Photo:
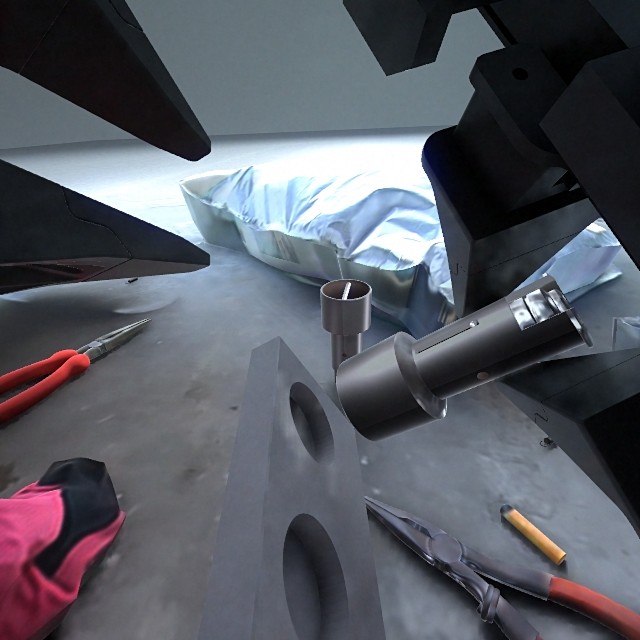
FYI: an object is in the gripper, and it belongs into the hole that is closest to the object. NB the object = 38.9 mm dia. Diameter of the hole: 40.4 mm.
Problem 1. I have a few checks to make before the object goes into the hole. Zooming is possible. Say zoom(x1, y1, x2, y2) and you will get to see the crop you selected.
zoom(240, 260, 620, 640)
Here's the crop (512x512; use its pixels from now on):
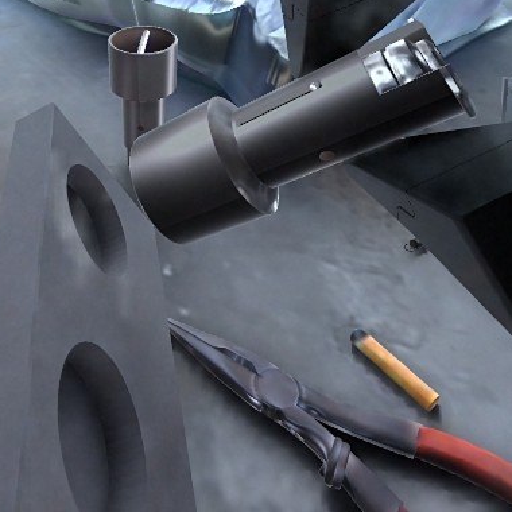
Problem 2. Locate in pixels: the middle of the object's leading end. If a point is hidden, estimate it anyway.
[166, 187]
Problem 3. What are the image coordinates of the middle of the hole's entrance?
[98, 218]
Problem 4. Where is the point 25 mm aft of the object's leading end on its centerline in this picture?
[229, 159]
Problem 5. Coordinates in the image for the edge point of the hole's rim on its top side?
[76, 164]
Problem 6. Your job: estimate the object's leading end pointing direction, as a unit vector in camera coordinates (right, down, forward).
[-0.74, 0.46, 0.50]
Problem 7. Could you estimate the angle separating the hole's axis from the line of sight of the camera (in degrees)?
68.3
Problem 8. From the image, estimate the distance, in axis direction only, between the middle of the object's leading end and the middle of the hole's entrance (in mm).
25.4
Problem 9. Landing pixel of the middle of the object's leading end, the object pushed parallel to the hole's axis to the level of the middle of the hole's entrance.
[102, 215]
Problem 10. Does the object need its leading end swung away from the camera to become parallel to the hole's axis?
no
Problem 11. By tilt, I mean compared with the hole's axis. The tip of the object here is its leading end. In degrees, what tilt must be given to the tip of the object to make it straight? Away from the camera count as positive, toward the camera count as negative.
-16.2°
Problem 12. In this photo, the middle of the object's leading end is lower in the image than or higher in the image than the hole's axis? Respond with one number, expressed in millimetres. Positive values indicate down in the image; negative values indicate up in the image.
-0.4
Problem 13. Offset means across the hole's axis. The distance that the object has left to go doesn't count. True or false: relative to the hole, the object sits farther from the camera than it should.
True
